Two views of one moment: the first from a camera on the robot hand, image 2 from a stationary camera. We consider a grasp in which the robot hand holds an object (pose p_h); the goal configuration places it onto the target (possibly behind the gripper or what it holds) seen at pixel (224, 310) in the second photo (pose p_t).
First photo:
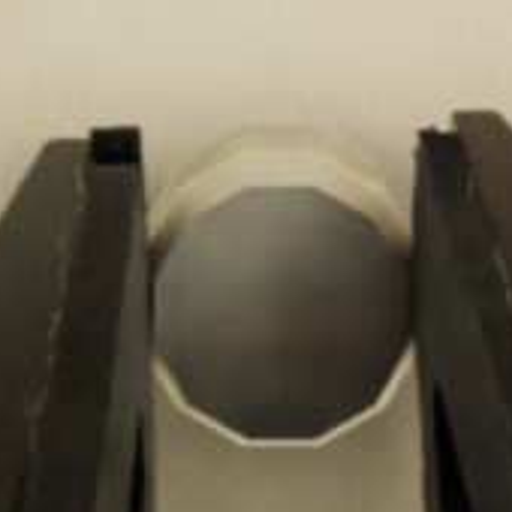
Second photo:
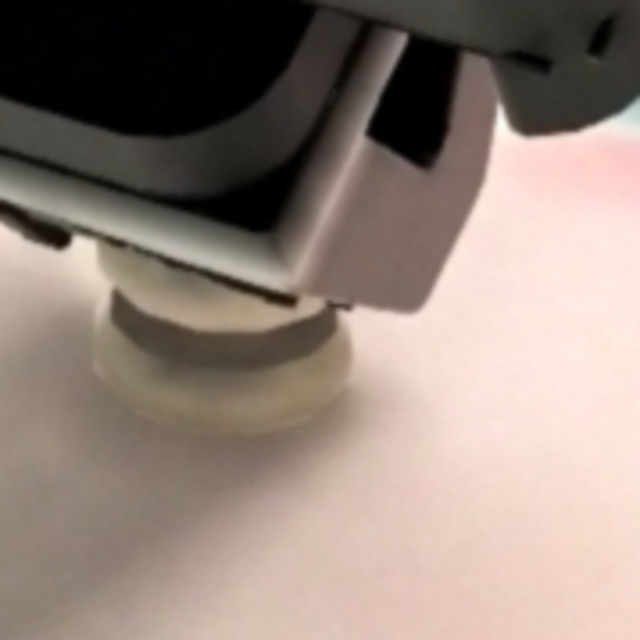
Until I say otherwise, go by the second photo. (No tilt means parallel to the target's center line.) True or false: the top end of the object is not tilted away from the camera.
True
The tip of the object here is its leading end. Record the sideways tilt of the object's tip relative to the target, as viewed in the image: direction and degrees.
Right, 2°
